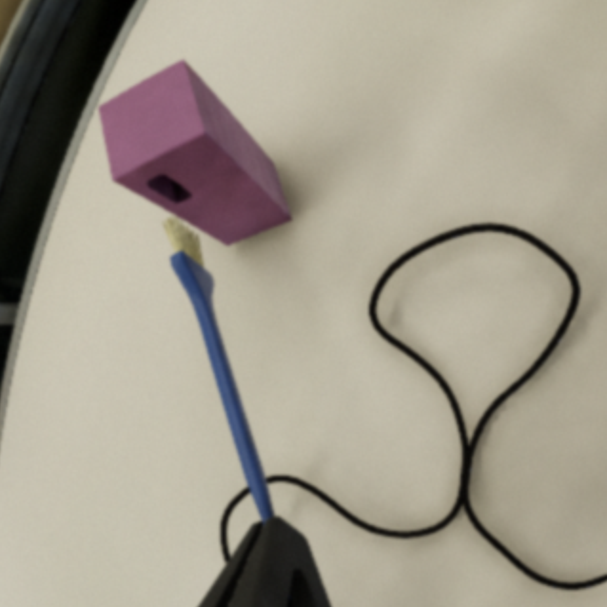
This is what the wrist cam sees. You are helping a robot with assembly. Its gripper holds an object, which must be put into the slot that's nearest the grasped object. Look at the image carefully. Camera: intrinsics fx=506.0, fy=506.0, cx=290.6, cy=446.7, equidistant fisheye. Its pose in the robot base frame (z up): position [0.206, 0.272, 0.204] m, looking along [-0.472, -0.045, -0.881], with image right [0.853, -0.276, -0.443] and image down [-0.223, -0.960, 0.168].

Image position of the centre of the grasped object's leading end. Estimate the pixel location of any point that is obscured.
(180, 227)

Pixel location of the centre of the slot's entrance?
(170, 189)

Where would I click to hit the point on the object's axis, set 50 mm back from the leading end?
(218, 356)

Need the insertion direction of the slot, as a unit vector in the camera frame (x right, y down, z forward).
[-0.28, -0.96, -0.04]

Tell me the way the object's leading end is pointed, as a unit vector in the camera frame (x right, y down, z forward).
[-0.31, -0.93, 0.19]

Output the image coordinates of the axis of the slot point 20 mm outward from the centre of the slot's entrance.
(183, 239)

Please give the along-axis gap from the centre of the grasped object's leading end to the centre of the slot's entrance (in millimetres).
14 mm

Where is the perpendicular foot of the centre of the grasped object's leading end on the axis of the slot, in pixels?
(179, 224)

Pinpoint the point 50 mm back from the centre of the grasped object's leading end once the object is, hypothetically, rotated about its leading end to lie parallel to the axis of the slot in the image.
(218, 367)

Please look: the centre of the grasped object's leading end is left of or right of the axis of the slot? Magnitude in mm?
0 mm

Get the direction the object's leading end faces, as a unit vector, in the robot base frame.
[-0.15, 0.97, -0.19]

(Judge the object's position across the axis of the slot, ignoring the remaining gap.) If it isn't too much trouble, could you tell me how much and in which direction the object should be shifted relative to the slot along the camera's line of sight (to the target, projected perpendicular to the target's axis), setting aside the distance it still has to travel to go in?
3 mm toward the camera

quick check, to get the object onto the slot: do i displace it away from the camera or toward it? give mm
toward the camera, 3 mm

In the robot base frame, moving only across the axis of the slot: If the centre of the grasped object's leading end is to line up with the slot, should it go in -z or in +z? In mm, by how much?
+z, 2 mm

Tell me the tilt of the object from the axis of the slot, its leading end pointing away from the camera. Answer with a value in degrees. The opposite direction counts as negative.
14

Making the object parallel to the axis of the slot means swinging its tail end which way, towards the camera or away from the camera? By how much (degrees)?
Away, 14°
